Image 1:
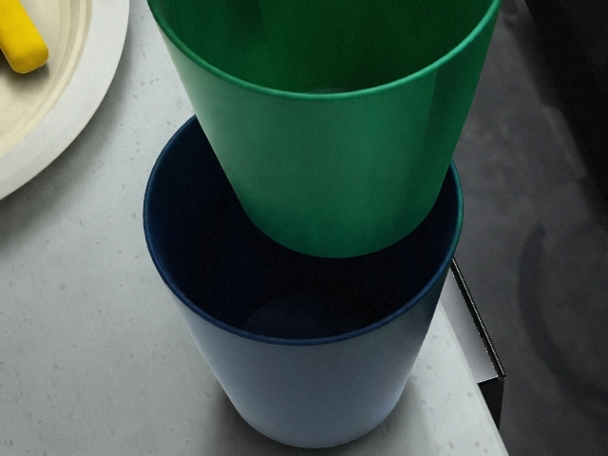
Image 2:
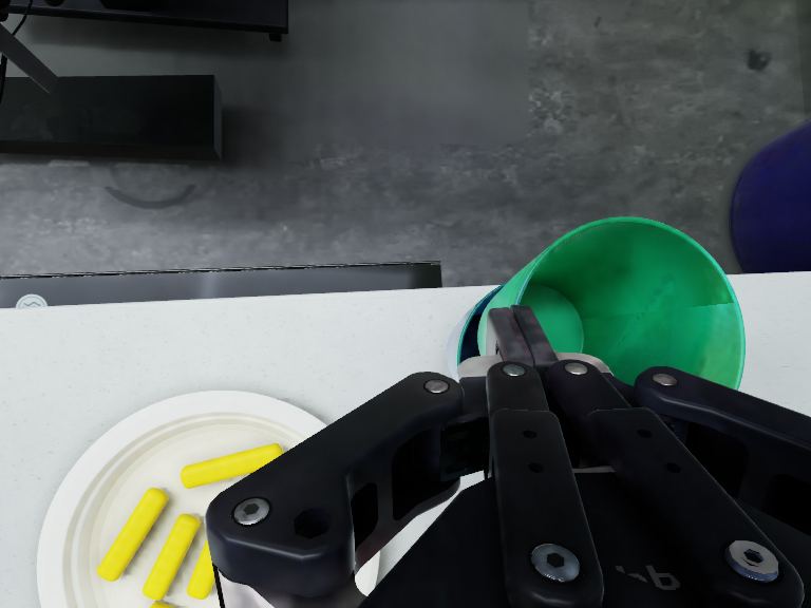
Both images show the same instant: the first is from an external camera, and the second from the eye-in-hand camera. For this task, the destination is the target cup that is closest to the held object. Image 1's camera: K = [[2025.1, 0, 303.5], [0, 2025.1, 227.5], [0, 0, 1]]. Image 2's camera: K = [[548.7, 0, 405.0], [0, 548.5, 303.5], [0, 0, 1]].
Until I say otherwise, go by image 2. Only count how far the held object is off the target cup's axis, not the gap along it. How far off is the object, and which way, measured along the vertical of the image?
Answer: 10 mm toward the top
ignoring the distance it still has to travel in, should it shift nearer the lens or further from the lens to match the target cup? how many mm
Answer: further from the lens, 6 mm
